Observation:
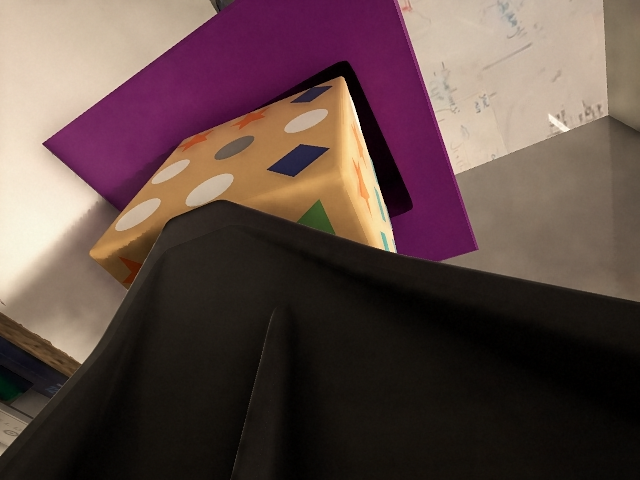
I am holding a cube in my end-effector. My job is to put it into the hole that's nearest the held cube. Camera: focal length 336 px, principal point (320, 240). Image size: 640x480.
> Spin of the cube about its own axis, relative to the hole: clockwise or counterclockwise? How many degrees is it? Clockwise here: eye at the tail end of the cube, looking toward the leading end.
7 deg clockwise
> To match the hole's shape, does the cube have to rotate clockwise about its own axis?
no
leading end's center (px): (294, 182)
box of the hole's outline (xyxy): [190, 55, 415, 256]
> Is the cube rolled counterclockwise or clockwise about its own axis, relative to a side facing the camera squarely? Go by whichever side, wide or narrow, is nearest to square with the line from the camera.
counterclockwise
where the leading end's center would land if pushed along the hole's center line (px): (295, 178)
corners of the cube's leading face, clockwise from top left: (182, 138), (342, 73), (389, 219), (261, 255)
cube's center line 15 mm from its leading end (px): (290, 205)
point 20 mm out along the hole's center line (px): (303, 211)
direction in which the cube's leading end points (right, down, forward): [0.03, -0.65, 0.76]
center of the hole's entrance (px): (308, 179)
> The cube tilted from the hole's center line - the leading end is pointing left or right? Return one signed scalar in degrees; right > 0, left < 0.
-1
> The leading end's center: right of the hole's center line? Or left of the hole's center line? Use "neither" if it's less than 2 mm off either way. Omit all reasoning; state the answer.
left
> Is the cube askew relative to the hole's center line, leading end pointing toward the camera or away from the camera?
away
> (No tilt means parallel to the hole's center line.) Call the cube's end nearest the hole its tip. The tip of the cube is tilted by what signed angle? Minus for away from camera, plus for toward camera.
-2°
